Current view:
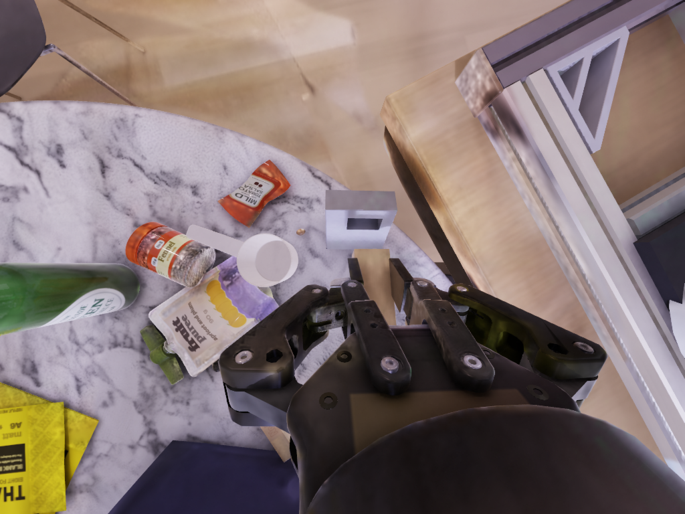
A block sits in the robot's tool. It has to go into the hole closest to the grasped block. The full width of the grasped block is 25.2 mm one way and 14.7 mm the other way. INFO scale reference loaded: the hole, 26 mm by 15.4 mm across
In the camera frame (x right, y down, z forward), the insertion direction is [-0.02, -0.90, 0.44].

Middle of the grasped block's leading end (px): [370, 252]
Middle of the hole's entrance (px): [364, 224]
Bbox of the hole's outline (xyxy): [346, 218, 382, 230]
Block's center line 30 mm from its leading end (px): [372, 293]
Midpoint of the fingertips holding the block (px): [371, 270]
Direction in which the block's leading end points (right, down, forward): [-0.03, -0.95, 0.30]
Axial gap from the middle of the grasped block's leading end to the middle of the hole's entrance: 23 mm
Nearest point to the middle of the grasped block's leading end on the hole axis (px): [365, 251]
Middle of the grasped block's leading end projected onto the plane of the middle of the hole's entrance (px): [368, 225]
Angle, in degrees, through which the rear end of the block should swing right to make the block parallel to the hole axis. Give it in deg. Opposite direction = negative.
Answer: 0.4
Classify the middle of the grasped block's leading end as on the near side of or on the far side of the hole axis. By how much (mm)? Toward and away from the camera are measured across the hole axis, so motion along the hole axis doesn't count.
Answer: Far side, 2 mm
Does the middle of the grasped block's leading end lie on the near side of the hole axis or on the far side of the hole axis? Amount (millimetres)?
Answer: Far side, 2 mm
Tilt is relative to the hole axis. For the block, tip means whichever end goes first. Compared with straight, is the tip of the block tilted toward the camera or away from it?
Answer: The tip is tilted 8.8° toward the camera.
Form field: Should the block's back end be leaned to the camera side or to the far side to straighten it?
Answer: The back end should be leaned 8.8° to the camera side.
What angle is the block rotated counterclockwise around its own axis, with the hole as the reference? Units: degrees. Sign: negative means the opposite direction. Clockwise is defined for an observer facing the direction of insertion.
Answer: -1.7
